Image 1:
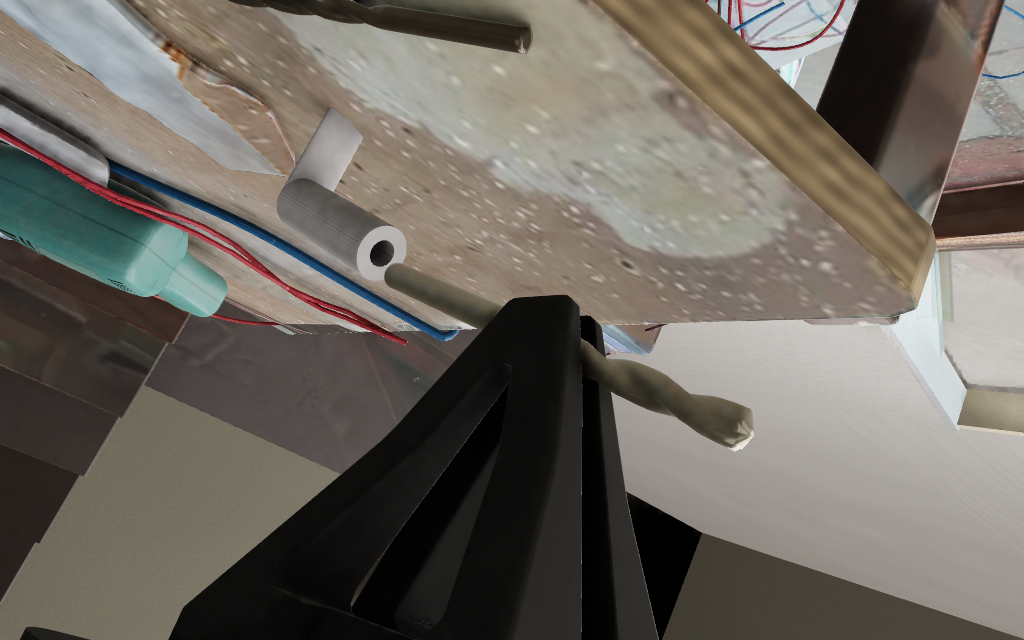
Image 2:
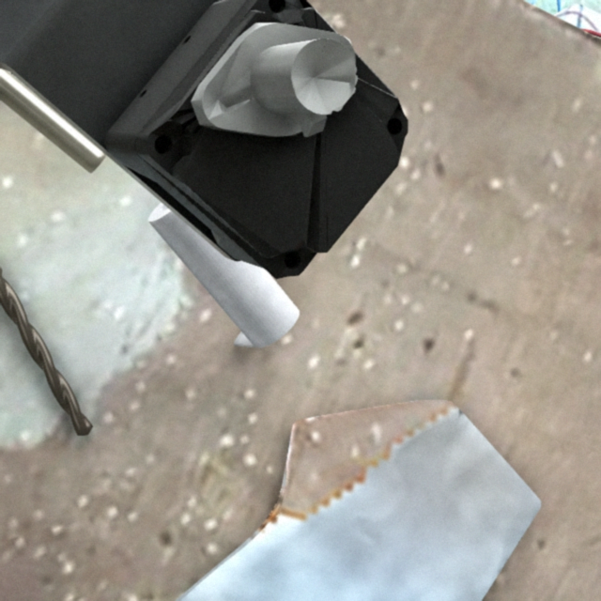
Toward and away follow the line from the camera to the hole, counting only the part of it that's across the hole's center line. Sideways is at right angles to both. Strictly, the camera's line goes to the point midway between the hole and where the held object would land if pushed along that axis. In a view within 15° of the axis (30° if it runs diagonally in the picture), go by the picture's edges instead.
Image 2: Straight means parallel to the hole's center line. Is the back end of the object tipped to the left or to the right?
left

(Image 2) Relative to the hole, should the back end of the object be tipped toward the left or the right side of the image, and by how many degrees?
Toward the right side, 11 degrees

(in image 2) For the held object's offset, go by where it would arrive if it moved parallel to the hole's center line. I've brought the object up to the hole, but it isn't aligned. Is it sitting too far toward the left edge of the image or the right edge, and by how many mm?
The left edge, 7.6 mm

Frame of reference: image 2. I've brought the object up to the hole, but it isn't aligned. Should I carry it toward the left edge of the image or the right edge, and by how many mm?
The right edge, 7.6 mm

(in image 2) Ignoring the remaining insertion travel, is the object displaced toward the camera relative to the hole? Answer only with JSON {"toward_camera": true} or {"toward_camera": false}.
{"toward_camera": true}

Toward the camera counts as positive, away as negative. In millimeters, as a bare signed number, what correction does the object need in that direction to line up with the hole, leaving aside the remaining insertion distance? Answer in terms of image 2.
-4.9

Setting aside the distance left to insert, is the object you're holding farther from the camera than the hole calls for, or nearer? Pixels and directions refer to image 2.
Nearer
